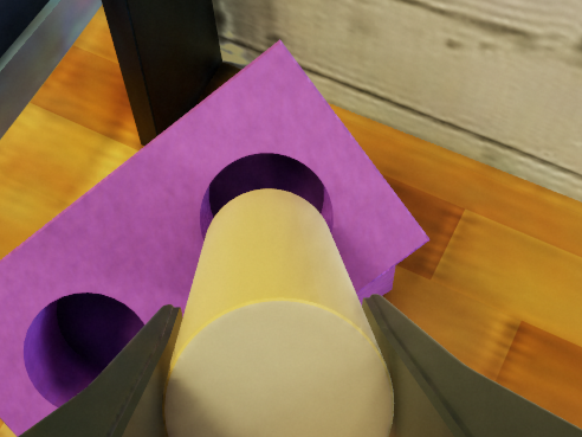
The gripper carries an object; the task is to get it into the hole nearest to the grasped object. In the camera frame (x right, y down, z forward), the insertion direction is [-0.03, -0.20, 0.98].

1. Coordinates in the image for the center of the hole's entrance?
(266, 219)
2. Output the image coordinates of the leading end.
(268, 252)
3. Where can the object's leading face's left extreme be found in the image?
(203, 252)
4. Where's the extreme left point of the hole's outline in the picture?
(199, 219)
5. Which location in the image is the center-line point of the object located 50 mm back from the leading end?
(272, 316)
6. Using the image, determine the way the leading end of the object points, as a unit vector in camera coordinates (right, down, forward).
[-0.04, -0.20, 0.98]
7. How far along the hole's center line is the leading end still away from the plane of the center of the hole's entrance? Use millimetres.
Hard to tell when looking along the axis: about 0 to 17 mm. A look from the side would settle it.
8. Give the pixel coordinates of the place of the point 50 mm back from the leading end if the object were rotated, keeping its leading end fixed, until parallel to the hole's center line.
(269, 318)
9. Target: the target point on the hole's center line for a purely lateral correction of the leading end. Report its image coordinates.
(266, 221)
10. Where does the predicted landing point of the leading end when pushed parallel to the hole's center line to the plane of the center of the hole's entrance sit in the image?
(268, 250)
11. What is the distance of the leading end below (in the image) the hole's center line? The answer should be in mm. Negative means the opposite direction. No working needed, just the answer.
7
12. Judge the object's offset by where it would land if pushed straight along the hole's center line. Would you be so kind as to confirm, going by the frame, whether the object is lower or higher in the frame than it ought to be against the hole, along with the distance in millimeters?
Lower, 7 mm
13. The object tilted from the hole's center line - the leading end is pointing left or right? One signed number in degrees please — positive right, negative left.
-1
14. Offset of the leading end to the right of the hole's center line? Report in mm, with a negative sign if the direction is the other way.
0
